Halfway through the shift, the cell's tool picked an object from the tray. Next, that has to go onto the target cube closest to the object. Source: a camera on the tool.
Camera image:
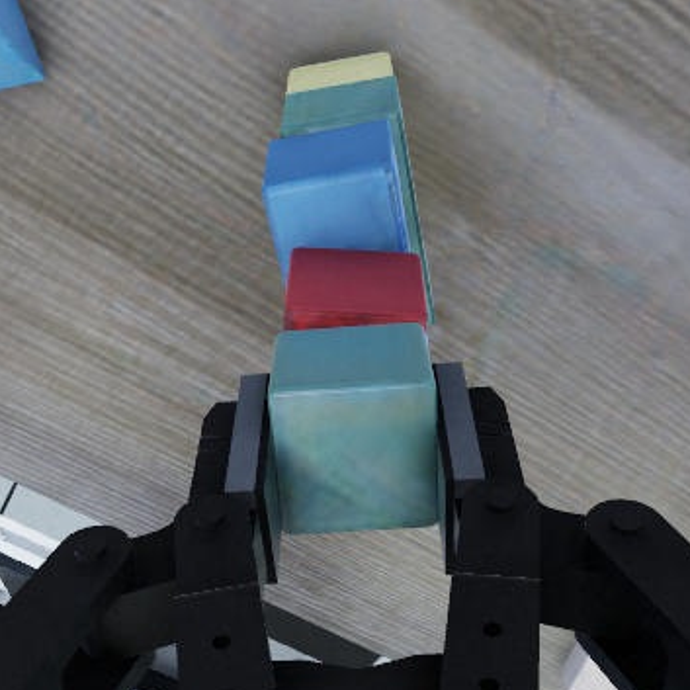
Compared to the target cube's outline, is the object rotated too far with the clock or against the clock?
against

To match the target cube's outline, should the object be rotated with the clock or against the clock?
with

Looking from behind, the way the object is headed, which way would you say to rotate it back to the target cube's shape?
Clockwise.

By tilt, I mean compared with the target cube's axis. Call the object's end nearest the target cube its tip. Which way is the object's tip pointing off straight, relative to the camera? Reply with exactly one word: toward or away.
away

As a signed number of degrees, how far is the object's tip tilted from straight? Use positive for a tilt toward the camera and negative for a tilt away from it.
-8°
